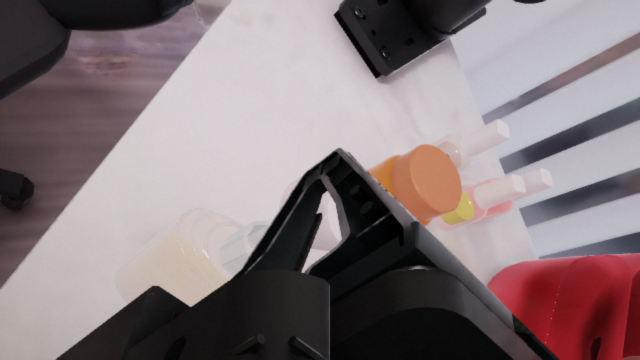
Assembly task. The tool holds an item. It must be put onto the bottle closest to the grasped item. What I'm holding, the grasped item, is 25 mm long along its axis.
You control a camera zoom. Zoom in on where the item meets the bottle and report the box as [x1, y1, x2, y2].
[160, 120, 370, 330]
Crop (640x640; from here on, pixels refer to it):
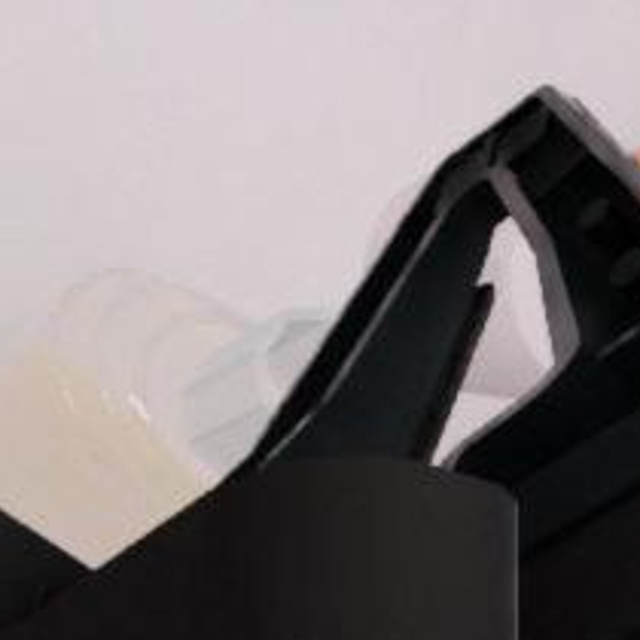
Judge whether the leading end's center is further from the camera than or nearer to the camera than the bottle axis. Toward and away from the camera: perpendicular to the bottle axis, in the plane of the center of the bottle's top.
Nearer
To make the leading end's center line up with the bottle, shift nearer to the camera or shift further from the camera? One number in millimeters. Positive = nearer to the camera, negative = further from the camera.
-5
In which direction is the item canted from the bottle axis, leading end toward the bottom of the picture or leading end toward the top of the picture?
Up
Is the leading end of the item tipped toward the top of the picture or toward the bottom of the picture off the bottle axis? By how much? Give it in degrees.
14.5° up
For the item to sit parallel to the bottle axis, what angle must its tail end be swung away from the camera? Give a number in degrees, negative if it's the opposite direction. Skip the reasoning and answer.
10.1
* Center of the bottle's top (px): [318, 373]
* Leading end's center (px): [459, 279]
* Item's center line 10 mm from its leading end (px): [518, 279]
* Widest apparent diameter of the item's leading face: 222 px
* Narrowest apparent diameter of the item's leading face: 187 px
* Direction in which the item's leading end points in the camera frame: [-0.54, 0.05, 0.84]
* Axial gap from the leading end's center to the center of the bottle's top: 36 mm
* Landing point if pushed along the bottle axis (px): [278, 375]
